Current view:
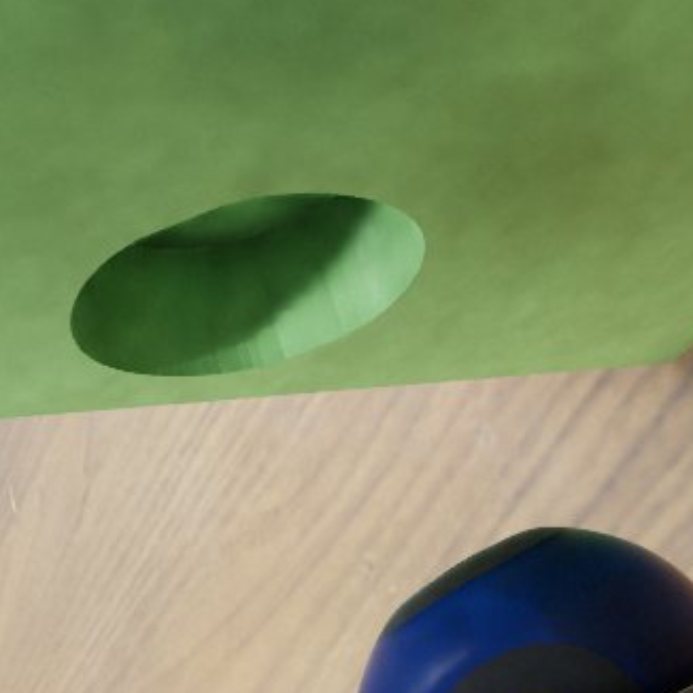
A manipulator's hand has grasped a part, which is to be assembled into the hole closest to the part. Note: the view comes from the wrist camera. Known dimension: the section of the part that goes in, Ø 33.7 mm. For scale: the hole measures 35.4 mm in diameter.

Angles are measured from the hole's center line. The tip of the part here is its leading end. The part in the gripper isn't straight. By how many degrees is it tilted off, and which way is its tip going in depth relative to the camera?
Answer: 9°, tip toward the camera
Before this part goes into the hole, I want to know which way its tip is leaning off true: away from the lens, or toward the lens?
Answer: Toward the lens
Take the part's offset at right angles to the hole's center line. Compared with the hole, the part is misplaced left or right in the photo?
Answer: Right
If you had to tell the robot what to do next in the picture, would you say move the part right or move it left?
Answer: I'd say move it left.
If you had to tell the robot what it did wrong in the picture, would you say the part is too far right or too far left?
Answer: I'd say it's too far right.
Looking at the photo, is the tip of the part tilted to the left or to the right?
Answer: To the left.
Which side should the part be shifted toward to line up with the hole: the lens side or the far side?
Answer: the far side
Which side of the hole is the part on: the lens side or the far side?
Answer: the lens side
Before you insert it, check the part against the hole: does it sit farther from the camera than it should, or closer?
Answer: Closer
